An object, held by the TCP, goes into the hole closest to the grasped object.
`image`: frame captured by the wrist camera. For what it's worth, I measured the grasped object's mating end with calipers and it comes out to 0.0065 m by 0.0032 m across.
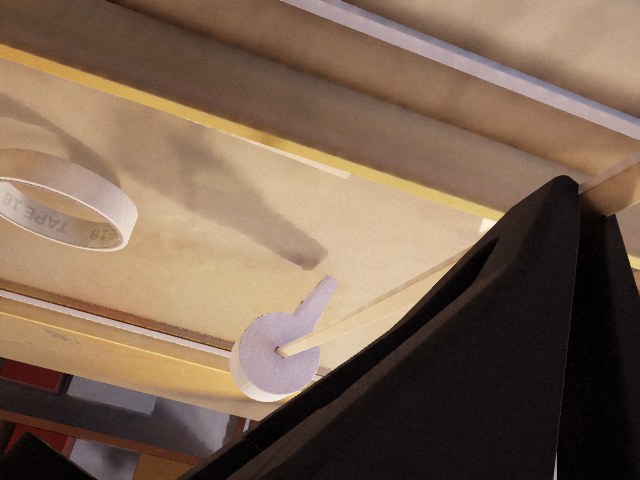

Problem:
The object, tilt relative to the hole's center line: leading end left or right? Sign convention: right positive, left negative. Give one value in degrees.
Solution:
1

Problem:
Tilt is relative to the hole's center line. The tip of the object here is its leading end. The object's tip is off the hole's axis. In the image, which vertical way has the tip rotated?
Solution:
Up

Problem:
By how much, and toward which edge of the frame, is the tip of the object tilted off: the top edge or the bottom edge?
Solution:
5° toward the top edge

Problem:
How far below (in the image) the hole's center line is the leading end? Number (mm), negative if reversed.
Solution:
0.6
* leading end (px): (282, 352)
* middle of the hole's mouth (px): (280, 352)
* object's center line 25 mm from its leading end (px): (291, 347)
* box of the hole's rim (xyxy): [273, 345, 287, 359]
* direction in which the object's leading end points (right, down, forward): [-0.26, 0.28, 0.92]
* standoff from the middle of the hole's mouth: 3.1 mm
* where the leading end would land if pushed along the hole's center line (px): (280, 353)
